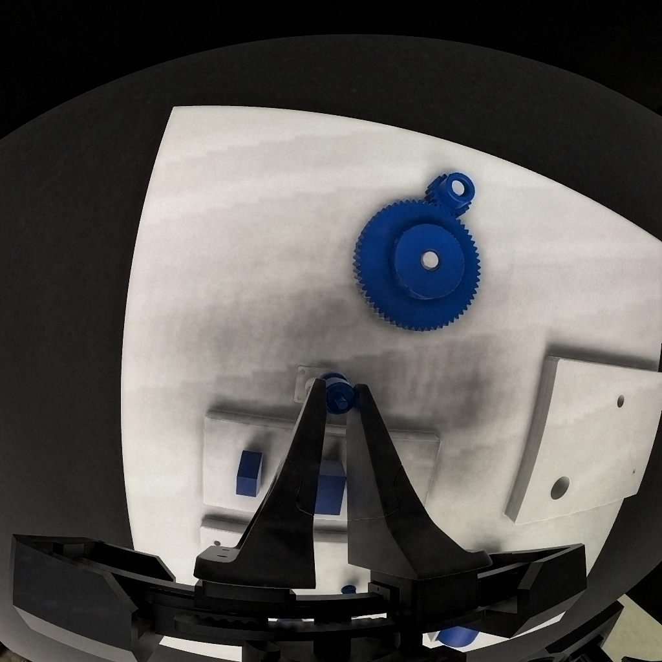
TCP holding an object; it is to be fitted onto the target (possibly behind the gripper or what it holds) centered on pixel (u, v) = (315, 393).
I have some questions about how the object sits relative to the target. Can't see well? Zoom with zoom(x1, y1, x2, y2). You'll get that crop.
zoom(270, 320, 370, 420)
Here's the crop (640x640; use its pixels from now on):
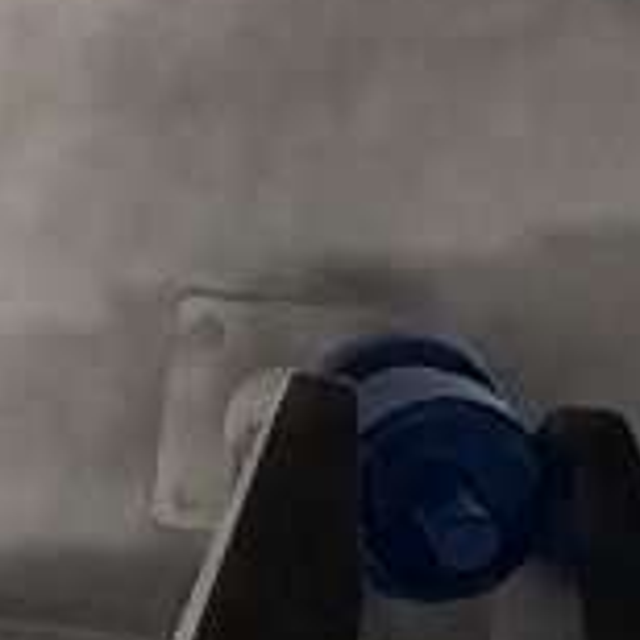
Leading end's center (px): (394, 431)
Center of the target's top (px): (290, 471)
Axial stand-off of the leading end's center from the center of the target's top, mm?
Hard to tell when looking along the axis: roughly 0 to 5 mm. A look from the side would settle it.
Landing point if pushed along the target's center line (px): (390, 420)
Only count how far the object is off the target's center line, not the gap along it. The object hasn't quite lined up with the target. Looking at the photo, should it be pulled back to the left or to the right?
It should be pulled back to the left.
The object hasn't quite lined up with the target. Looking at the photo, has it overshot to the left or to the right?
It has overshot to the right.
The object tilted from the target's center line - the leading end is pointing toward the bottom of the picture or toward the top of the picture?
Up
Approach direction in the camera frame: [-0.08, -0.05, 1.00]
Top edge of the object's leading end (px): (396, 325)
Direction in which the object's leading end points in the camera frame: [-0.19, -0.13, 0.97]
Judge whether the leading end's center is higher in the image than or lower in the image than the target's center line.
Higher
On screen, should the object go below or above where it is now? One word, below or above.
below
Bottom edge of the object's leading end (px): (392, 533)
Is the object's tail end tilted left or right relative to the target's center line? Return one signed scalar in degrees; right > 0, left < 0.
6
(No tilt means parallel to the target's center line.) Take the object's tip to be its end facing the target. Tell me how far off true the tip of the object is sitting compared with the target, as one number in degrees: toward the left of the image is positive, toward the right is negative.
6°
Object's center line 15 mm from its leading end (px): (443, 507)
